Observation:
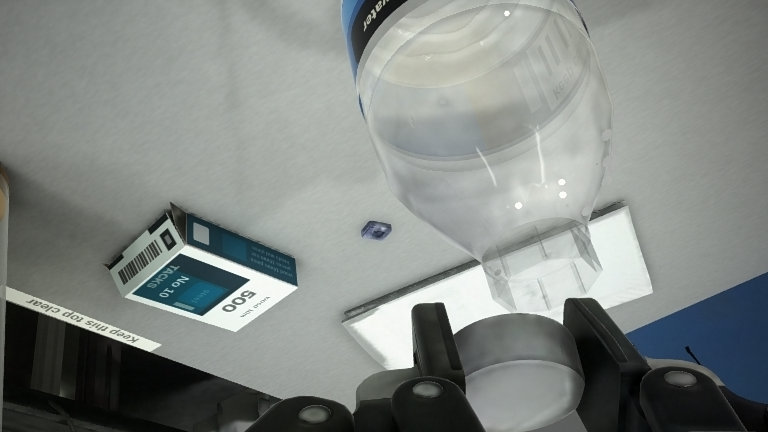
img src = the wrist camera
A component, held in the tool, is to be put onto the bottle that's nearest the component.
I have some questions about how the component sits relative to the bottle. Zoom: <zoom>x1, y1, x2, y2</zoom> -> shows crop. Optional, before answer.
<zoom>400, 92, 740, 432</zoom>
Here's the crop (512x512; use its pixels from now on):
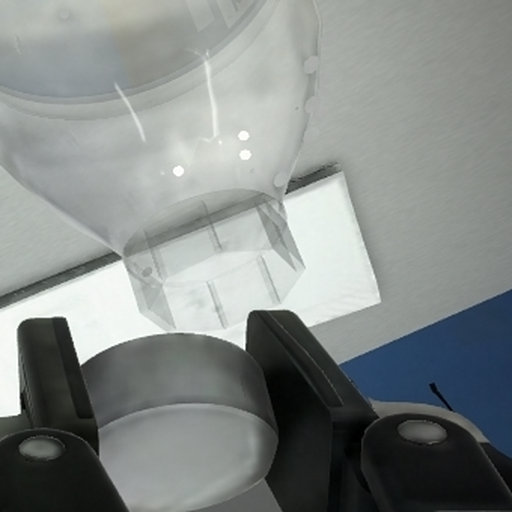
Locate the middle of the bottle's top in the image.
x=222, y=290
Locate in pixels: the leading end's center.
x=160, y=391
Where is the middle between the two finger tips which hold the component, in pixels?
x=154, y=374
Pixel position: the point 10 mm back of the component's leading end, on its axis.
x=172, y=451
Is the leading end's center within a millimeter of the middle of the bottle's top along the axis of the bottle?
No
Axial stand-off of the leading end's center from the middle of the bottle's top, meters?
0.0091 m
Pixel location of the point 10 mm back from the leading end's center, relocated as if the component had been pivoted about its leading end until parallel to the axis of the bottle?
x=179, y=455
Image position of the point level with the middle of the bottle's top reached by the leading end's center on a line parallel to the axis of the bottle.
x=144, y=337
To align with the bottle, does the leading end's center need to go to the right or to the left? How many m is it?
Right, 0.0129 m
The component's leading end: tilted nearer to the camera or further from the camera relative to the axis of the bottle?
Further
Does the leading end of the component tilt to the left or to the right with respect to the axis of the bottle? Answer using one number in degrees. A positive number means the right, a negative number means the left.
5
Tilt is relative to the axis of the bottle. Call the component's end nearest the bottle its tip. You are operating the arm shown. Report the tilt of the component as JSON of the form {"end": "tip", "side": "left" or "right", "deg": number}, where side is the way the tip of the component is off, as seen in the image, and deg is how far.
{"end": "tip", "side": "right", "deg": 5}
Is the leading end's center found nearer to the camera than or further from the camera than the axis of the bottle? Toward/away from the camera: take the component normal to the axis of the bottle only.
Further
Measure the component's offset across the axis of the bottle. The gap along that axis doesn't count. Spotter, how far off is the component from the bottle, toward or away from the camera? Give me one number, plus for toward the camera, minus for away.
-6.7 mm
